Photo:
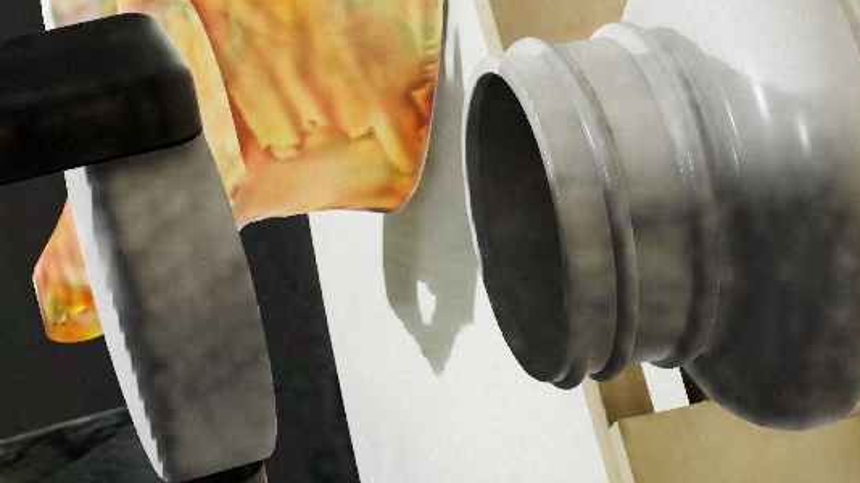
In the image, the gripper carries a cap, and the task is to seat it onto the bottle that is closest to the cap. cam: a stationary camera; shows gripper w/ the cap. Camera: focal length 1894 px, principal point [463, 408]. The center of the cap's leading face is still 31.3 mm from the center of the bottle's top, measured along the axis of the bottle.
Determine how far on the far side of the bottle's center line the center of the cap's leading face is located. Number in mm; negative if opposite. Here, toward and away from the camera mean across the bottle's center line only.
4.2
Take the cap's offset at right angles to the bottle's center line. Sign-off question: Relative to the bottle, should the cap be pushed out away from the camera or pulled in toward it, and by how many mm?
In toward the camera, 4.2 mm
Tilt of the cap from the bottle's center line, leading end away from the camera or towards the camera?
away
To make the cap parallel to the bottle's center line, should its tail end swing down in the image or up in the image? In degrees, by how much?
4° up
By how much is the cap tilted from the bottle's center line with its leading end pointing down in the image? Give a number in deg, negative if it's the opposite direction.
-4
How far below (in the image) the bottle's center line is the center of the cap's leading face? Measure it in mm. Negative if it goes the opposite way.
-0.8
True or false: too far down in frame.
False
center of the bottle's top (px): [510, 222]
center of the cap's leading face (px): [215, 270]
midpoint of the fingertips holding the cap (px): [224, 270]
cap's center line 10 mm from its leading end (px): [121, 294]
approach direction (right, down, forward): [0.95, -0.20, 0.23]
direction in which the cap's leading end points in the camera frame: [0.93, -0.27, 0.26]
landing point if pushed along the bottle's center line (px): [499, 217]
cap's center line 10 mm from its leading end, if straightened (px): [120, 288]
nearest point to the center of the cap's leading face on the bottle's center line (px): [221, 276]
